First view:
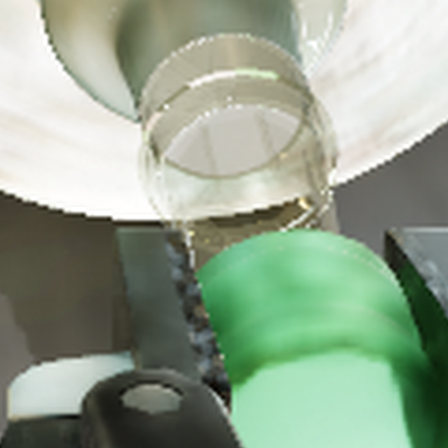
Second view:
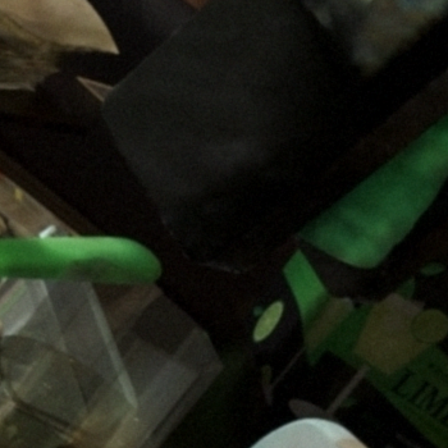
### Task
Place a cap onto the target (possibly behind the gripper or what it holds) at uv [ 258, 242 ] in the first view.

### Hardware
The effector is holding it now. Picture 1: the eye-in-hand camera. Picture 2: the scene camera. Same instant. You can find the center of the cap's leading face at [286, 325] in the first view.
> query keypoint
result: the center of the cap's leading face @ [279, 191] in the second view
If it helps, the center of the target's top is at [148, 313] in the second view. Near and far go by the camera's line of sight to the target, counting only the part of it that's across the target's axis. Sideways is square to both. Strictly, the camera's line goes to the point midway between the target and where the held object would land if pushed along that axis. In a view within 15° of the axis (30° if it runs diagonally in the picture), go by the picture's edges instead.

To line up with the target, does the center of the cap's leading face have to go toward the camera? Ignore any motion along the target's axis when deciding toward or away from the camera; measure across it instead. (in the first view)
no

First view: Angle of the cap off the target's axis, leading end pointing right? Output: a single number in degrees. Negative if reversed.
-1

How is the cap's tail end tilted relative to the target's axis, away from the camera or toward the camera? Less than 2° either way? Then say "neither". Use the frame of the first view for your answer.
neither
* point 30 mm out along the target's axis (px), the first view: [301, 411]
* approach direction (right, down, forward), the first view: [-0.02, -0.54, 0.84]
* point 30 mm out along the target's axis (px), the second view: [317, 96]
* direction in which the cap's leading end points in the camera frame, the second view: [-0.55, 0.76, 0.33]
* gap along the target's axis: 20 mm
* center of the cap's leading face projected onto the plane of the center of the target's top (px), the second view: [168, 333]
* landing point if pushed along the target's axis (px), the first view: [259, 219]

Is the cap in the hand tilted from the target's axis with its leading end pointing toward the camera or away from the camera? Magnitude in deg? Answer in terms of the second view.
away, 1°

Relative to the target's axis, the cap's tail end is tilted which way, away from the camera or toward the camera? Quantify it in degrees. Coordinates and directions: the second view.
toward, 1°
